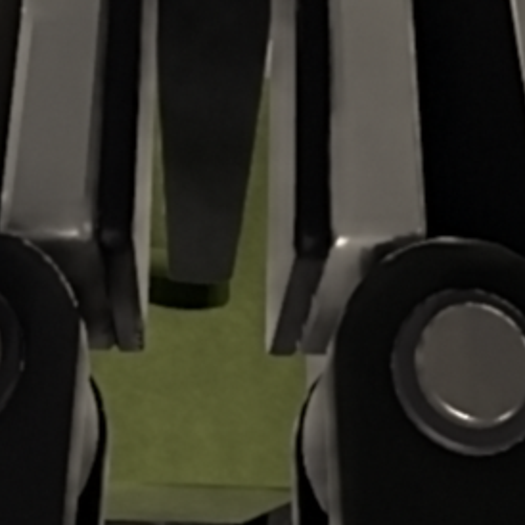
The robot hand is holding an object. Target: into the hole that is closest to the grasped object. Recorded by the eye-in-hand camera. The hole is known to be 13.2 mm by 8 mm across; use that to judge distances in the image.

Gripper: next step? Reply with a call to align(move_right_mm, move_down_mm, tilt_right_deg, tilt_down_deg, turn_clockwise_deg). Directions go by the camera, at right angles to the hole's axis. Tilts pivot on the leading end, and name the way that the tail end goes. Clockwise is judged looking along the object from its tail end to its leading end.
align(-1.5, -0.1, 13, 5, -1)

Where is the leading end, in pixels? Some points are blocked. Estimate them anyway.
(200, 273)

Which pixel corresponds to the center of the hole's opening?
(182, 280)

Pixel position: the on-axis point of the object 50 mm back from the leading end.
(212, 69)

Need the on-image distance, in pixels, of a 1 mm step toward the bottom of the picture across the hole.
7.4

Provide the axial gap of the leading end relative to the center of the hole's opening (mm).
4.0 mm

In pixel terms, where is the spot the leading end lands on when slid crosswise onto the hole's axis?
(189, 271)

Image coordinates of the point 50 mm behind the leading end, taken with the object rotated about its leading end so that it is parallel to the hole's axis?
(324, 120)

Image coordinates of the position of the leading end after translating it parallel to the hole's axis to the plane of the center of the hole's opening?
(193, 282)
